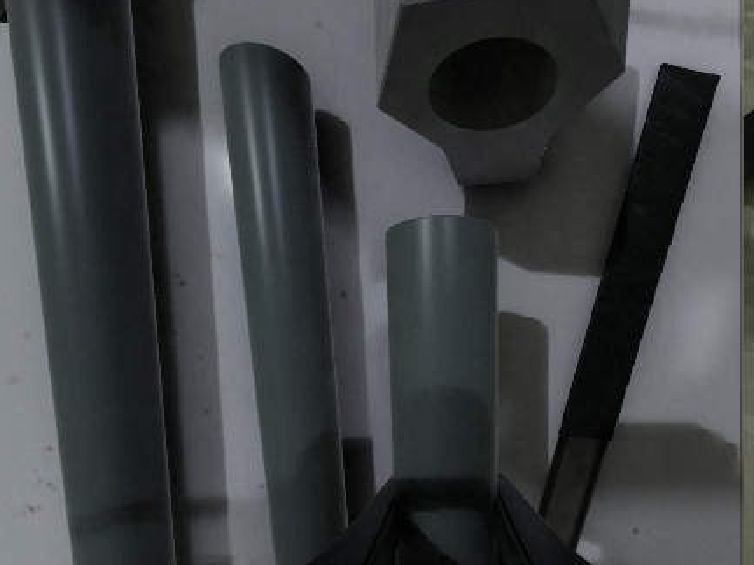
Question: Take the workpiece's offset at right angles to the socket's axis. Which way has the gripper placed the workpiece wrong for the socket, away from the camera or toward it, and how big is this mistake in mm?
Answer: Away from the camera, 1.8 mm.
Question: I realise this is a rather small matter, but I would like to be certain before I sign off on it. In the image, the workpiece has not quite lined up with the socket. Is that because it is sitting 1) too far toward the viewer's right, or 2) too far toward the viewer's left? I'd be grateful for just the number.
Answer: 2
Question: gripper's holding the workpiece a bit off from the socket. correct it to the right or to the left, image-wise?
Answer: to the right
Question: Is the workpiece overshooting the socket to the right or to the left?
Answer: left
